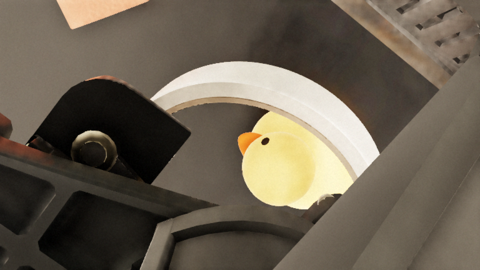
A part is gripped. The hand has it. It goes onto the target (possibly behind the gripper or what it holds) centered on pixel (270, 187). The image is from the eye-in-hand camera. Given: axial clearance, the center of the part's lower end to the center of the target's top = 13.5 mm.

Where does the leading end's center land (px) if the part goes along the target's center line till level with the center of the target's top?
(260, 167)
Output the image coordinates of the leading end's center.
(251, 186)
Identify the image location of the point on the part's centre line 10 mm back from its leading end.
(243, 202)
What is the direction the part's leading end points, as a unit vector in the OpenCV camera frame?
[0.26, -0.43, 0.87]
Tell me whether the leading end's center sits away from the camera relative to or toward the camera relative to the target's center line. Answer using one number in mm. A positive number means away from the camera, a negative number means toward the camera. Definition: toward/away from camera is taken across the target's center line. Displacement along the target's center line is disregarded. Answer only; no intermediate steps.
-6.0
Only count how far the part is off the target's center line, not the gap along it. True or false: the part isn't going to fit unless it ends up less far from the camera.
False
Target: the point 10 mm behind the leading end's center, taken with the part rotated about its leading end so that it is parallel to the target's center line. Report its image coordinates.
(243, 202)
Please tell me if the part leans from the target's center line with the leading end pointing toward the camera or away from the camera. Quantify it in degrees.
away, 1°
